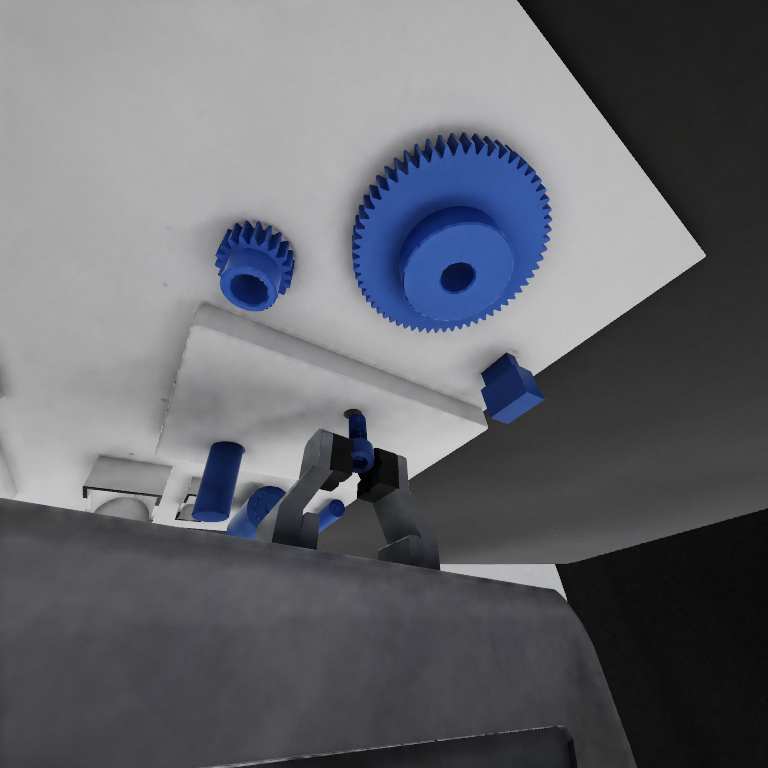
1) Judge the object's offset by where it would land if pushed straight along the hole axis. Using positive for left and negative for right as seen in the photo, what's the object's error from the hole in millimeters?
-2 mm
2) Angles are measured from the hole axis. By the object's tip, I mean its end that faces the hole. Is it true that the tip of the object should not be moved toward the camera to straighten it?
No
